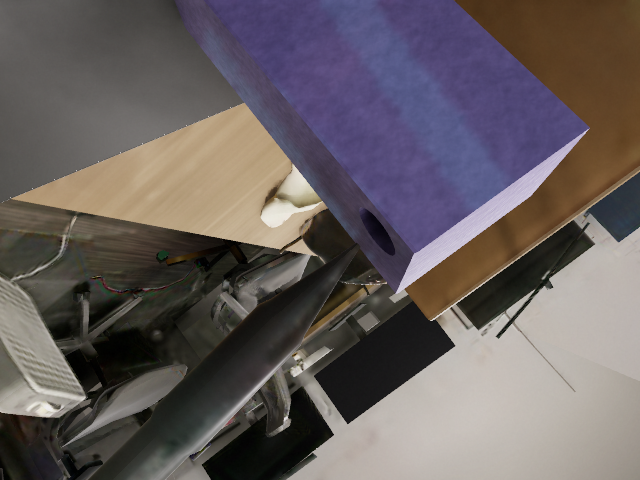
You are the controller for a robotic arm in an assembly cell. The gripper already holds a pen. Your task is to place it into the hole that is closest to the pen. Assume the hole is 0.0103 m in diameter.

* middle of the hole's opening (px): [376, 231]
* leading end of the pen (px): [358, 244]
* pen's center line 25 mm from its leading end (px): [263, 340]
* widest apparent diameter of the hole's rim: 58 px
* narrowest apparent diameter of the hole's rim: 16 px
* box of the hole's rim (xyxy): [359, 207, 395, 255]
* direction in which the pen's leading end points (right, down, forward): [0.70, -0.70, 0.15]
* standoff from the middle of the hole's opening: 3 mm

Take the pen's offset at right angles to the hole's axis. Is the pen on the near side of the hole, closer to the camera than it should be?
No

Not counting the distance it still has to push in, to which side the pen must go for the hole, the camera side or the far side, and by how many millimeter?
To the camera side, 6 mm.

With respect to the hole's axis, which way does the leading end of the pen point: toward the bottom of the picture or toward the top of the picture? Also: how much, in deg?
up, 10 degrees

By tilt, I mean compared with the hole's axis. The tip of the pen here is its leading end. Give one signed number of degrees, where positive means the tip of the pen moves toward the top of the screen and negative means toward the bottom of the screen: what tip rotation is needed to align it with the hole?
-10

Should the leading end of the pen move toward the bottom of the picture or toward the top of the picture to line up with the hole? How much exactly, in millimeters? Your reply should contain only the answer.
0 mm
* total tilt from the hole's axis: 10 degrees
